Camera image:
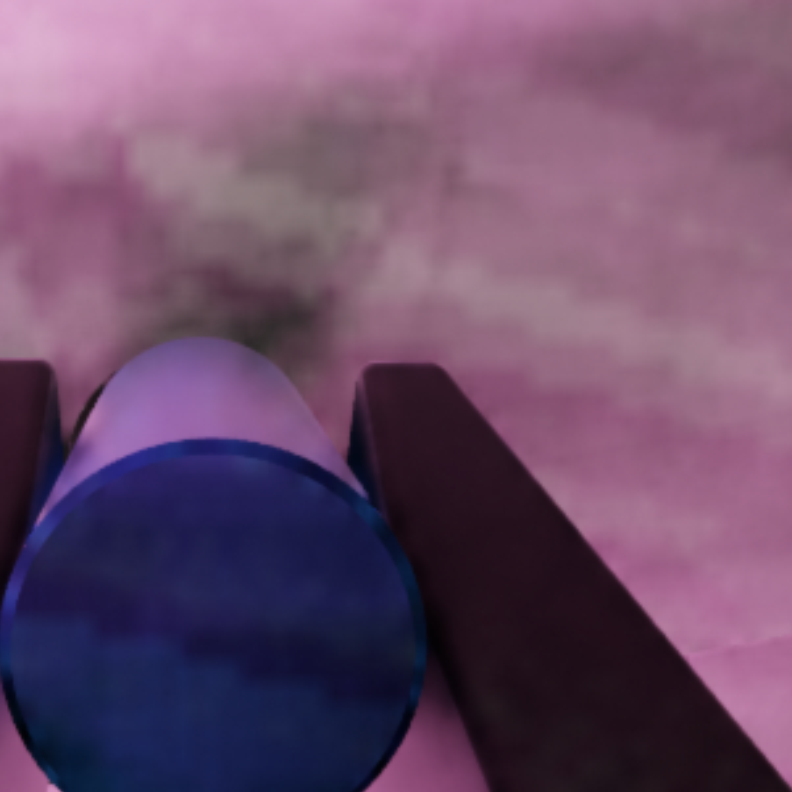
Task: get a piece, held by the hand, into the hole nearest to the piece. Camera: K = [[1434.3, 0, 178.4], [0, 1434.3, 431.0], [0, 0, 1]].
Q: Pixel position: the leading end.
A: (199, 448)

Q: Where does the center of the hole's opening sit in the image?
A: (180, 461)

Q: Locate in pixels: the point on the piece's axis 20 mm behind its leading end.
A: (203, 501)

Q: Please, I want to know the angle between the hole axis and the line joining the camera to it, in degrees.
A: 20

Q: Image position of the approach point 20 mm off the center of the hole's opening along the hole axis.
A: (263, 532)

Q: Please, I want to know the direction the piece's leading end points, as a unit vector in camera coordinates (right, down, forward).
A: [0.00, -0.14, 0.99]

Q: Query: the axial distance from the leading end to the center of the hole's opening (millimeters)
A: 7

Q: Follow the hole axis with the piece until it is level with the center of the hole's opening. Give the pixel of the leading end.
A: (175, 429)

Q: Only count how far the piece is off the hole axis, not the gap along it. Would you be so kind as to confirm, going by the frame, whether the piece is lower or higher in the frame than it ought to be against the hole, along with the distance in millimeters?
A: Higher, 3 mm

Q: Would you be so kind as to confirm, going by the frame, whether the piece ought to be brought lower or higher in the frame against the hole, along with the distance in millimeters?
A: Lower, 3 mm

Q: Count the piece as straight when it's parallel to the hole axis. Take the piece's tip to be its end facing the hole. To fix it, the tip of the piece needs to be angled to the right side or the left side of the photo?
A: It needs to be angled to the left side.

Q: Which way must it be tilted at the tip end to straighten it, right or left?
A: left

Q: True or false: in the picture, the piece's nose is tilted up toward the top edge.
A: False

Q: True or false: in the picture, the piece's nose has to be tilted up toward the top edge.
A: True
